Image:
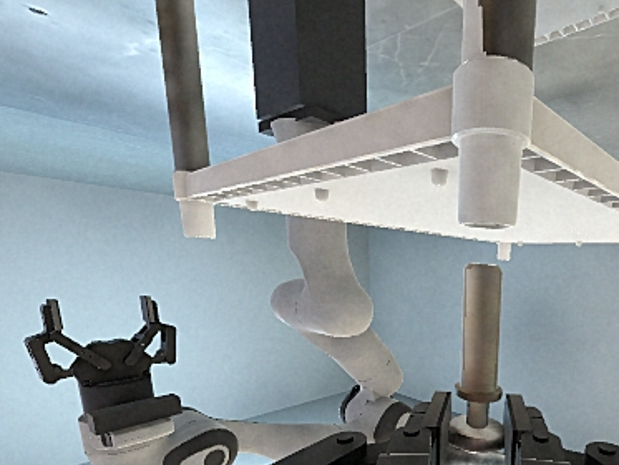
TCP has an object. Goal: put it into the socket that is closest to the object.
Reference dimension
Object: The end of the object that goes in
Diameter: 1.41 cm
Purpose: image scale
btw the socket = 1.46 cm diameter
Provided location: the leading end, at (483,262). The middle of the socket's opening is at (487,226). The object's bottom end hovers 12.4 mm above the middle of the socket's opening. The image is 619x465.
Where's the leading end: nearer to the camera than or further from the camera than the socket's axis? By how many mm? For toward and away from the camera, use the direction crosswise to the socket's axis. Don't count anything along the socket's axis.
Hard to tell from this view: somewhere between 12.0 mm nearer and 11.0 mm further. A closer look or another angle would help.
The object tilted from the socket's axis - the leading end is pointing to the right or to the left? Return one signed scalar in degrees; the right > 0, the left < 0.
2
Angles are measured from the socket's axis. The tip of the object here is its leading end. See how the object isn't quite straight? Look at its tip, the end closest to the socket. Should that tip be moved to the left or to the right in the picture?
Left
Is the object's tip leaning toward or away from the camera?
It's leaning toward the camera.
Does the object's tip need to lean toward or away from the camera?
It needs to lean away from the camera.
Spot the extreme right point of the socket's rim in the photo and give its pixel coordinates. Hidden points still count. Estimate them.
(509,227)
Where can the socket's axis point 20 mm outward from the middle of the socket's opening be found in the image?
(484,285)
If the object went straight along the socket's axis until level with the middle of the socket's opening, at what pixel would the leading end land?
(485,226)
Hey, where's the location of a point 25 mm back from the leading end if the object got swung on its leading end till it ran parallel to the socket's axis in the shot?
(480,333)
